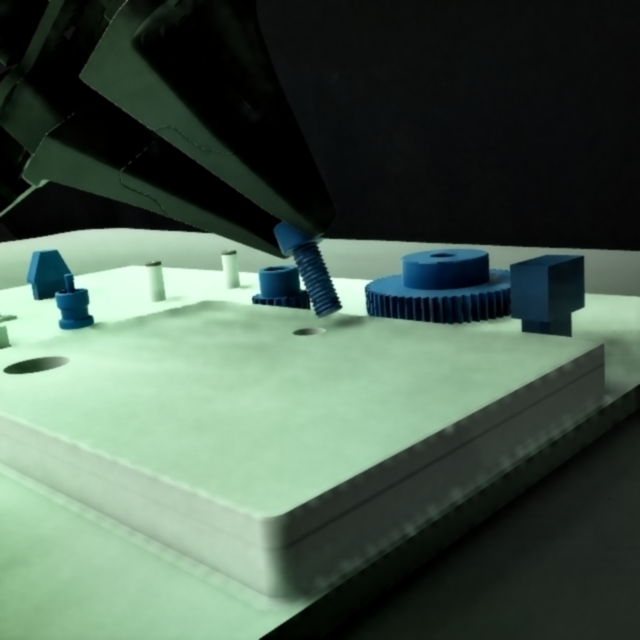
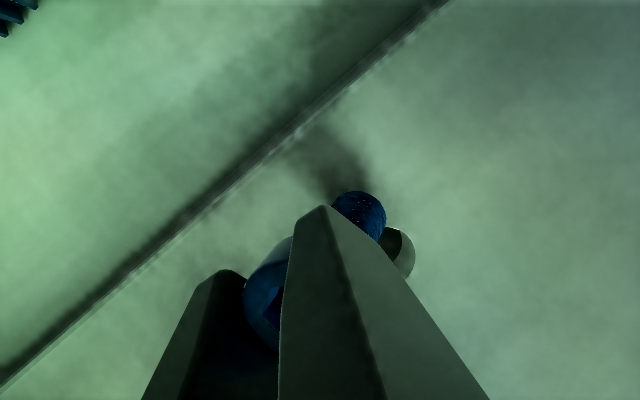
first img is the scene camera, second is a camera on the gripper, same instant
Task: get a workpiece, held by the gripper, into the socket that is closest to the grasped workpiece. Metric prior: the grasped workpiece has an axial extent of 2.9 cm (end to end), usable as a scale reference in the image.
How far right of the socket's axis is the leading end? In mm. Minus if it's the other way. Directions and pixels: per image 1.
6.3
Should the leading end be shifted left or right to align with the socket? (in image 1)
Left
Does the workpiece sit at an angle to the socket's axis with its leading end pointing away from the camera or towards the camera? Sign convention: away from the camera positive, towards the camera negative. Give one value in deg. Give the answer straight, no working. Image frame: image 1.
-18.6
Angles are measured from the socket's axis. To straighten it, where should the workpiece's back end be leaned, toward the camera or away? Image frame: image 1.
It should be leaned toward the camera.
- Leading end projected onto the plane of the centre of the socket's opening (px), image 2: (356, 212)
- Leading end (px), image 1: (330, 313)
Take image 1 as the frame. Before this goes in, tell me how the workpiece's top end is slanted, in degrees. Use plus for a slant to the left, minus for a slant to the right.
+16.8°
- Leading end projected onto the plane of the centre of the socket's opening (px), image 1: (331, 325)
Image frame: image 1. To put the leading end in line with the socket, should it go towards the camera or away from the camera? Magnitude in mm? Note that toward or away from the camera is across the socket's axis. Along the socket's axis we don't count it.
Towards, 4.7 mm
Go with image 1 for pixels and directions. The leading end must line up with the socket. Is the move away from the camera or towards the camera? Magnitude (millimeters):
Towards, 4.7 mm
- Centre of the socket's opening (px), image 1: (309, 331)
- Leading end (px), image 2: (358, 216)
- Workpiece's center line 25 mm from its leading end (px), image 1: (297, 232)
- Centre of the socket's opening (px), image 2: (384, 257)
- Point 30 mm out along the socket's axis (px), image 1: (299, 223)
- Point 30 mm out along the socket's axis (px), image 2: (415, 306)
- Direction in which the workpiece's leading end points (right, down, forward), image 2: [0.30, -0.36, 0.88]
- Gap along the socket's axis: 3.7 mm
